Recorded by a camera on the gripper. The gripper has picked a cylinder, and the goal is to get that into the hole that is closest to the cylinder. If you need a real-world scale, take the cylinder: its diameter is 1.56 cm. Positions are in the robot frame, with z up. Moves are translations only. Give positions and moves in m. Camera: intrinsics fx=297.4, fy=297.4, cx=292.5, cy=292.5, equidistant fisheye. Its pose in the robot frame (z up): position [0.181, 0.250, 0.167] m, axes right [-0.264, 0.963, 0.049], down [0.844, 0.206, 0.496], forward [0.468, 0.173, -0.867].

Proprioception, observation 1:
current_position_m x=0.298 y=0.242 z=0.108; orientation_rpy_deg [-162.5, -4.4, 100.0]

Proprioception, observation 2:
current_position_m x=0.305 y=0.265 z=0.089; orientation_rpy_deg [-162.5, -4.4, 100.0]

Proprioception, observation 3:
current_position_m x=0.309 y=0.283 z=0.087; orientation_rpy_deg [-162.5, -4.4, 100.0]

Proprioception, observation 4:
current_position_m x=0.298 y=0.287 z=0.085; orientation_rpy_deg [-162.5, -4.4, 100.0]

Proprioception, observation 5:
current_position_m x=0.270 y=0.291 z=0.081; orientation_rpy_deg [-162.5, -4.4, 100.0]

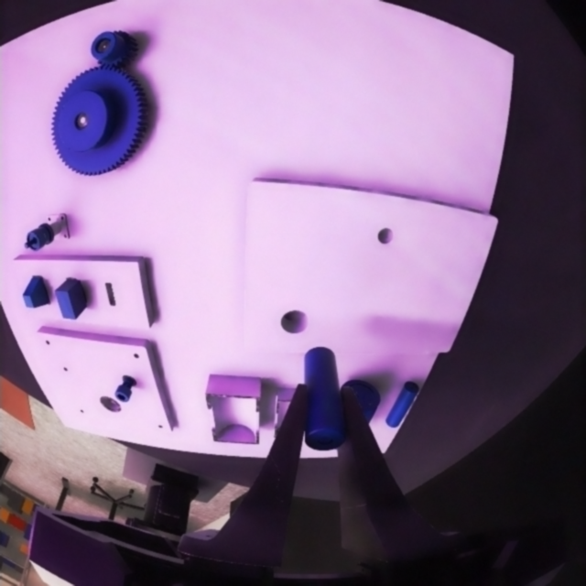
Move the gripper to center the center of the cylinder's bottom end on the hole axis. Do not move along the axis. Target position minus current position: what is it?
x=0.007 y=-0.009 z=0.000
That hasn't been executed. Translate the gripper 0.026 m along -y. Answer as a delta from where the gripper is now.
x=0.000 y=-0.026 z=0.000
